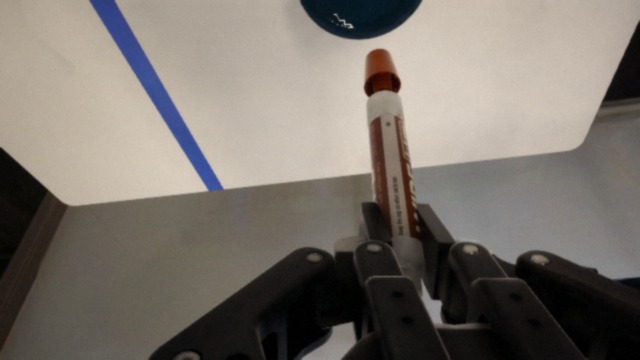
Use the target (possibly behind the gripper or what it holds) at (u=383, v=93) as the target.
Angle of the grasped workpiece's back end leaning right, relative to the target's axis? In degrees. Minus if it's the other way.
-1
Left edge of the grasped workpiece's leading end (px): (366,106)
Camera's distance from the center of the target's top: 21.0 cm
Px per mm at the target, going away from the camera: 1.6
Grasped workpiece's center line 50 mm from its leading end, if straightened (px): (395,180)

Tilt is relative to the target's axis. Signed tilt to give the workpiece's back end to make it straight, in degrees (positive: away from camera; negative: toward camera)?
-2°

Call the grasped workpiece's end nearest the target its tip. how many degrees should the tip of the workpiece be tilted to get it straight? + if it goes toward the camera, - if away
-2°

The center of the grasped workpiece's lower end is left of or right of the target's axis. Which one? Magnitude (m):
Left, 0.001 m
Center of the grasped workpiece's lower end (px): (383,104)
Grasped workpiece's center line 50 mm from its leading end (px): (392,182)
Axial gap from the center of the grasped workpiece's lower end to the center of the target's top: 0.003 m

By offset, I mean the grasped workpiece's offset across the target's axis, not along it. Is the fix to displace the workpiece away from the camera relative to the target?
No

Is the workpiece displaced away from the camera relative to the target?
Yes
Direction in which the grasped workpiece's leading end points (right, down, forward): [0.02, -0.79, 0.61]
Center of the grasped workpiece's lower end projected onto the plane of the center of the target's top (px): (383,100)
